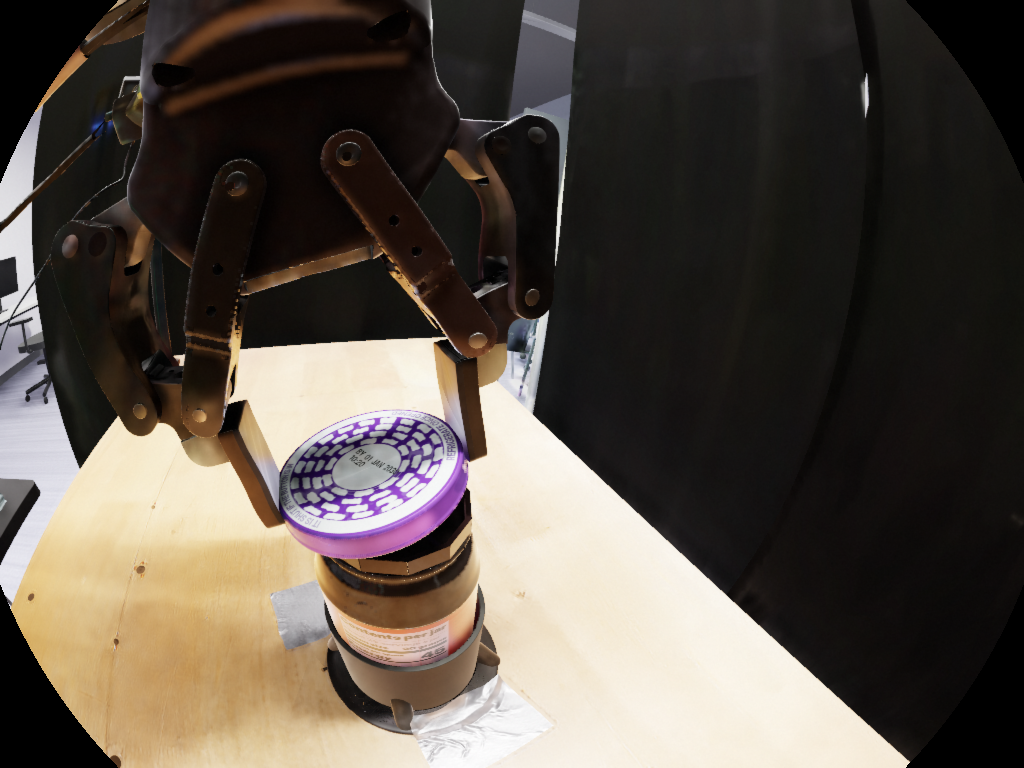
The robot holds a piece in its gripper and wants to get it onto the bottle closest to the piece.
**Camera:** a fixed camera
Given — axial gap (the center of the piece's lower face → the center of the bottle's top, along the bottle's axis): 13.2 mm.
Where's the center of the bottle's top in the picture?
[392, 500]
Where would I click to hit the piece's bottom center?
[372, 481]
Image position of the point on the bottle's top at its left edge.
[313, 504]
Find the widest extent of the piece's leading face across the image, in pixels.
192 px
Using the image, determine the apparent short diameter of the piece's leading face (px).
125 px
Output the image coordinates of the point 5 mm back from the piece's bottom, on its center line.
[367, 470]
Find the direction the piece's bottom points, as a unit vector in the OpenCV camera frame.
[0.08, 0.88, 0.47]
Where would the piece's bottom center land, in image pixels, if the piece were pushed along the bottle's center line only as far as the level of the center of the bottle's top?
[375, 509]
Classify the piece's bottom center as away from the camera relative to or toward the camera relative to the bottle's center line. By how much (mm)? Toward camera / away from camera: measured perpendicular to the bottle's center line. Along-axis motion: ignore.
Toward, 4 mm
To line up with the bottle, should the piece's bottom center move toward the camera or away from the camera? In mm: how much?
Away, 4 mm
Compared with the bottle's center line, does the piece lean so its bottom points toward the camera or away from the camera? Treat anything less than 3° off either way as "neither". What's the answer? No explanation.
neither
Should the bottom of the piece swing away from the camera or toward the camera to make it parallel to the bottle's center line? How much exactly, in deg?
Toward, 1°
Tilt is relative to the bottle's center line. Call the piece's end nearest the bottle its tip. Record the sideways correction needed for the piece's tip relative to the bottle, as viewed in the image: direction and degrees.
Left, 12°
